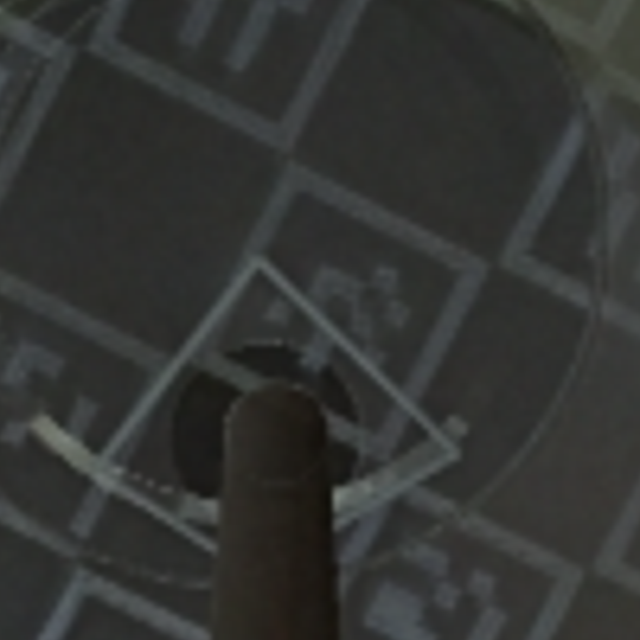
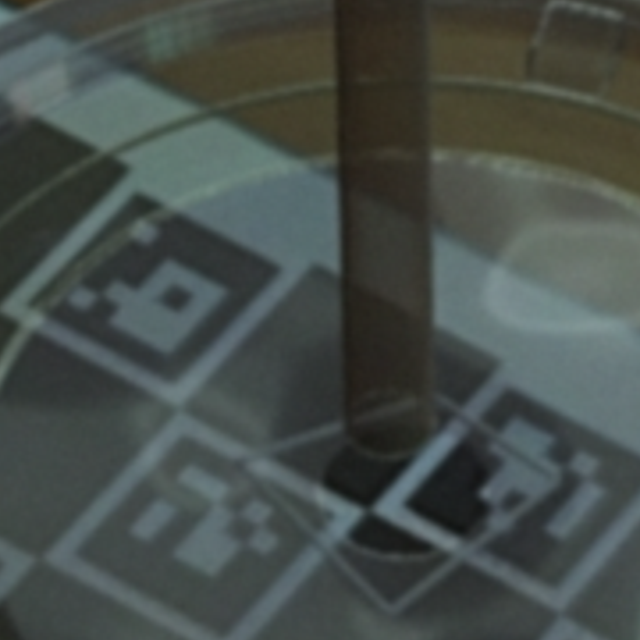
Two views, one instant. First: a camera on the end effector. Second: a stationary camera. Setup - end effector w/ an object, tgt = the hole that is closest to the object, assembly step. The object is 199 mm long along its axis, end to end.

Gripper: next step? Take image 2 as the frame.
It's lined up and straight, so push it straight in.
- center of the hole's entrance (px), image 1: (283, 420)
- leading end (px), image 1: (277, 433)
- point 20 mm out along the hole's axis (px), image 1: (280, 479)
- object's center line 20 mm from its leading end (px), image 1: (276, 504)
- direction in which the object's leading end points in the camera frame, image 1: [-0.03, -0.17, 0.99]
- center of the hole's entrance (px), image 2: (387, 494)
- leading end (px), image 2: (389, 425)
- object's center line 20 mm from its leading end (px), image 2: (385, 214)
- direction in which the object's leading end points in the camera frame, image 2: [-0.01, 0.69, 0.73]
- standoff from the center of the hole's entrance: 7.5 mm
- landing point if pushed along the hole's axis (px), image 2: (390, 500)
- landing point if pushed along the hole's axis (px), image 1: (278, 413)

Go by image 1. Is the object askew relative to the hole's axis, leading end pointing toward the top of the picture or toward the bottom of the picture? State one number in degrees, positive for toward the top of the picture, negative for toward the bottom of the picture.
1
